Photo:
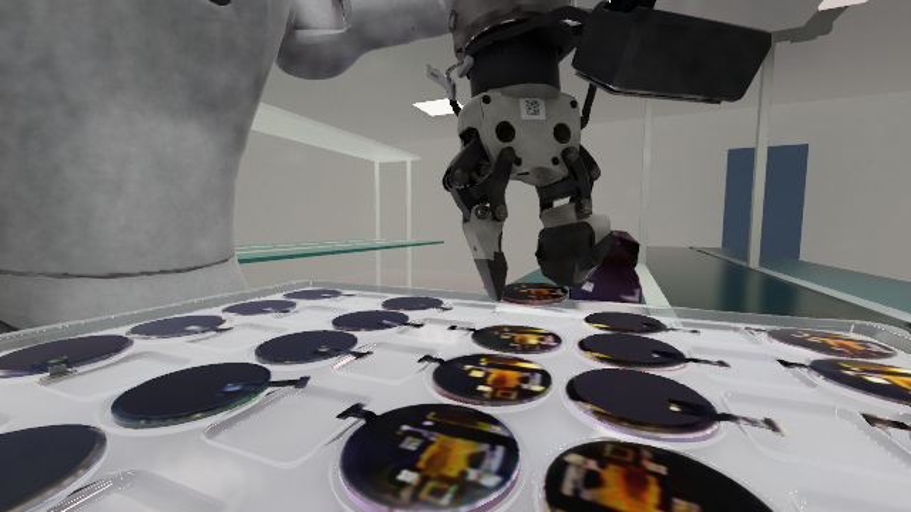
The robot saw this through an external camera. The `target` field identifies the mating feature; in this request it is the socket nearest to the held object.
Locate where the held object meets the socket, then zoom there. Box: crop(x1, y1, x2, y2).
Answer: crop(460, 230, 620, 390)
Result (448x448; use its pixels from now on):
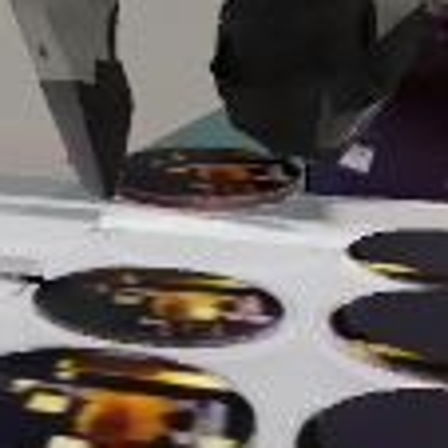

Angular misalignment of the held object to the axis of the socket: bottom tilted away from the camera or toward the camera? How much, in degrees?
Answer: Away, 5 deg

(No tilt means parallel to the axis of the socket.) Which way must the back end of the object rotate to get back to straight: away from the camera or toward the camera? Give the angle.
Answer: Away from the camera, 5°

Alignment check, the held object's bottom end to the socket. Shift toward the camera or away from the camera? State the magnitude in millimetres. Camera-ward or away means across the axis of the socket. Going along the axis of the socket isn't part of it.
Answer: Unclear from this view: somewhere between 17 mm toward and 1 mm toward. A closer look or another angle would help.

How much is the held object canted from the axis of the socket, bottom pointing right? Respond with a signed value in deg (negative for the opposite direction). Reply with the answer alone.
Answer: 1
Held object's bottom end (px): (200, 182)
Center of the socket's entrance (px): (208, 237)
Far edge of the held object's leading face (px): (201, 157)
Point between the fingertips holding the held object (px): (200, 184)
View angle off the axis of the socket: 76 deg
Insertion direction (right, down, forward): [0.00, 1.00, 0.09]
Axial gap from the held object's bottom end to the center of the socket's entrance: 12 mm
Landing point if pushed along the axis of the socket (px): (199, 232)
